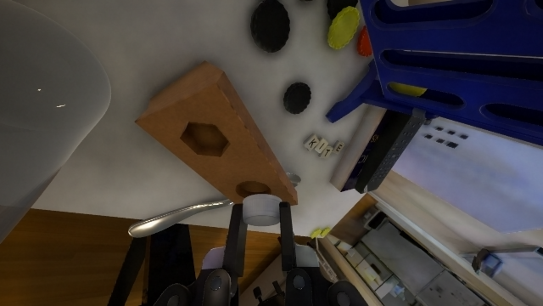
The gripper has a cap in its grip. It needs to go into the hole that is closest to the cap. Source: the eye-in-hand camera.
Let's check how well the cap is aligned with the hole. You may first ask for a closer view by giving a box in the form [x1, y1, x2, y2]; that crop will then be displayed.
[200, 150, 330, 280]
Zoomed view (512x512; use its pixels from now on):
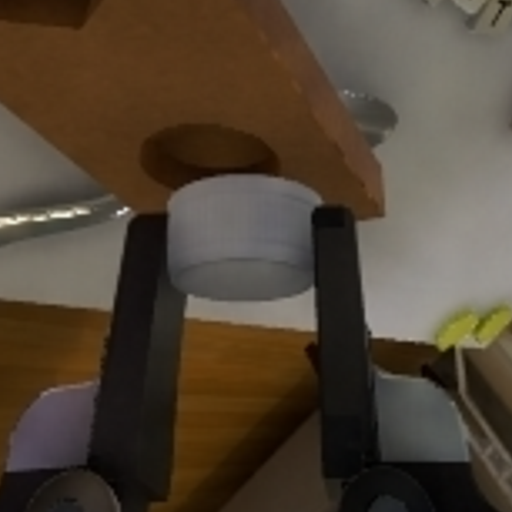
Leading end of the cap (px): (246, 207)
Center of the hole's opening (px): (209, 164)
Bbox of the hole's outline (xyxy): [138, 123, 279, 198]
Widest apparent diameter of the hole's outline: 142 px
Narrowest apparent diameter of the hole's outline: 74 px
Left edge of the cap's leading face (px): (168, 205)
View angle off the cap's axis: 68°
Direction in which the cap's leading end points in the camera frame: [-0.01, -0.78, 0.63]
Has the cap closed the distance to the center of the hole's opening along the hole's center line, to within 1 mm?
No
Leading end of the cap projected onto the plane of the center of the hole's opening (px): (252, 134)
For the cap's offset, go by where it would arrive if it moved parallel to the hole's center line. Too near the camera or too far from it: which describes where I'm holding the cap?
Too near the camera.
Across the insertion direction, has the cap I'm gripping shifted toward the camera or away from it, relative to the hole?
It has shifted toward the camera.
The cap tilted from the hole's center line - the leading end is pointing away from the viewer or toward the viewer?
Toward
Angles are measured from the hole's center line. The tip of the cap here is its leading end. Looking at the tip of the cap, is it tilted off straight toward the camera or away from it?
Toward
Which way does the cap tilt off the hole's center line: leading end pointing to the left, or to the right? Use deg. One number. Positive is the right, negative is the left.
-4
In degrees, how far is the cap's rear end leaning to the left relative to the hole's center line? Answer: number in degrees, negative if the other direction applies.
-4
